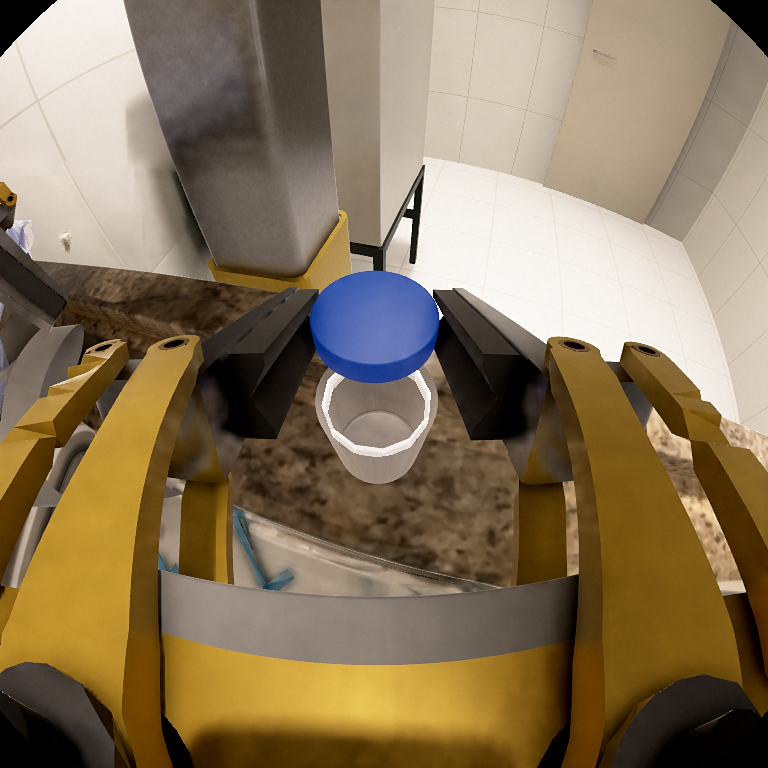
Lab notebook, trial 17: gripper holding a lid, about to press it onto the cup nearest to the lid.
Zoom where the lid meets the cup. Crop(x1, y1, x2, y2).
crop(180, 220, 510, 550)
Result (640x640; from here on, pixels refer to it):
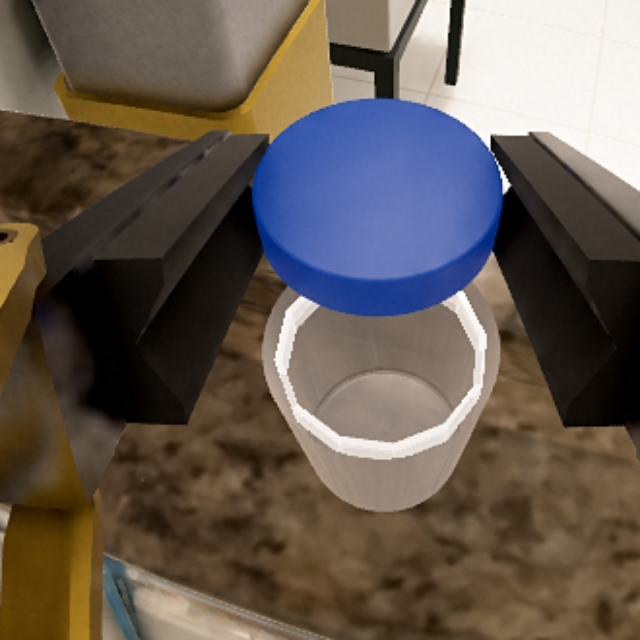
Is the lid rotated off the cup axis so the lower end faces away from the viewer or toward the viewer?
toward
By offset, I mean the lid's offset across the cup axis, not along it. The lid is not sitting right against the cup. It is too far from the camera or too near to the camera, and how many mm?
Too far from the camera, by 23.7 mm.
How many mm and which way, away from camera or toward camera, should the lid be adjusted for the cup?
23.7 mm toward the camera.
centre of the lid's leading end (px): (377, 214)
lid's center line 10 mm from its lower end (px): (377, 178)
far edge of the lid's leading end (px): (375, 133)
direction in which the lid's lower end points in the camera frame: [-0.02, 0.52, 0.85]
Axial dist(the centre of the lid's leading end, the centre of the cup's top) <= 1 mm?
no
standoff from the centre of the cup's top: 9.1 mm
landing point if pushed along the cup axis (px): (378, 241)
